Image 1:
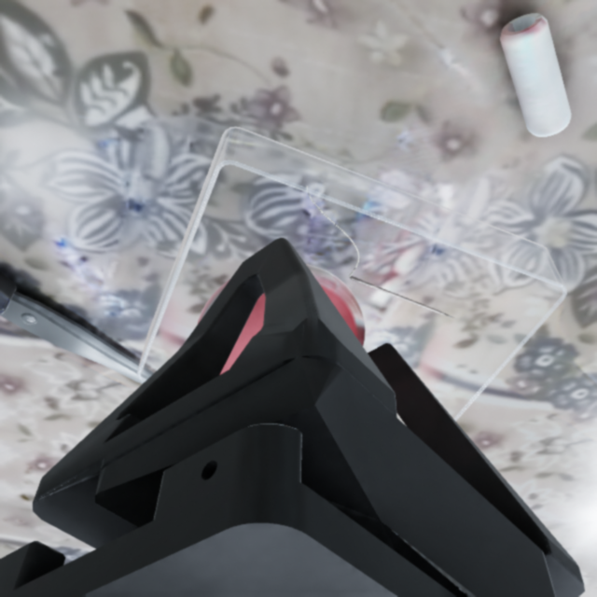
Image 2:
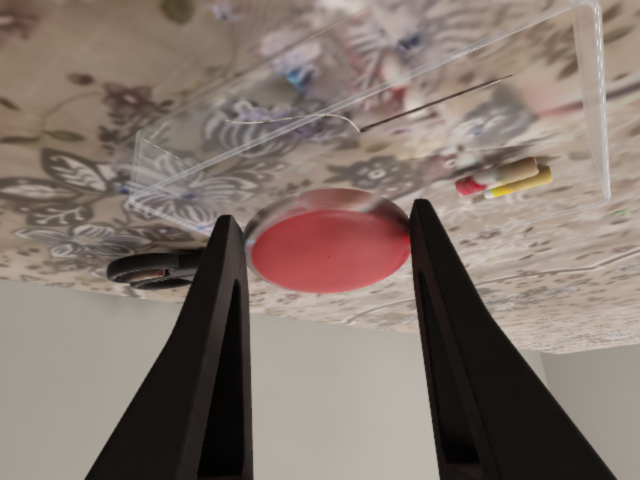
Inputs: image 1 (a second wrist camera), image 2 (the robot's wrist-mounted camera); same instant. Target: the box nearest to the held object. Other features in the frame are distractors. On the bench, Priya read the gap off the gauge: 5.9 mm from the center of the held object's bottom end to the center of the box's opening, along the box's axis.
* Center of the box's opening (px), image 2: (385, 201)
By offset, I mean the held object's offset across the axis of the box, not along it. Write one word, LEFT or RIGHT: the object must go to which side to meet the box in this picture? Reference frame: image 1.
RIGHT
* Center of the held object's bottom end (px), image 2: (327, 239)
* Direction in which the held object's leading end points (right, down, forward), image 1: [-0.16, -0.53, 0.83]
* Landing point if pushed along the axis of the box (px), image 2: (325, 220)
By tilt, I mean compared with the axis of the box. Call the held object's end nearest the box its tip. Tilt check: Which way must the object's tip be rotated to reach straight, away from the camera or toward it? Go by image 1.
The tip must be rotated 7° toward the camera.
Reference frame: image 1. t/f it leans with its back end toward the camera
true
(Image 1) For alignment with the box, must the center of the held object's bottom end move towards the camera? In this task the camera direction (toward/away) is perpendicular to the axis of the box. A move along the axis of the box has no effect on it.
No
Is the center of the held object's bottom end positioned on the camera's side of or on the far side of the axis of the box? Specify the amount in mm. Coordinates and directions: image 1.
Camera's side, 7 mm
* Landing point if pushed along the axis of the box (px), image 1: (280, 319)
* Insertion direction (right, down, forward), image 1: [0.01, -0.64, 0.77]
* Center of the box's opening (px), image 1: (339, 337)
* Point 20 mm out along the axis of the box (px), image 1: (342, 387)
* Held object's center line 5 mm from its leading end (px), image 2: (328, 254)
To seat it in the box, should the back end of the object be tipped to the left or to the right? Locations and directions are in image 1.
left
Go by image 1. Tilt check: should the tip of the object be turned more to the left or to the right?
right
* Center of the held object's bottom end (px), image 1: (280, 333)
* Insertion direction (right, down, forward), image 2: [-0.06, -0.93, 0.37]
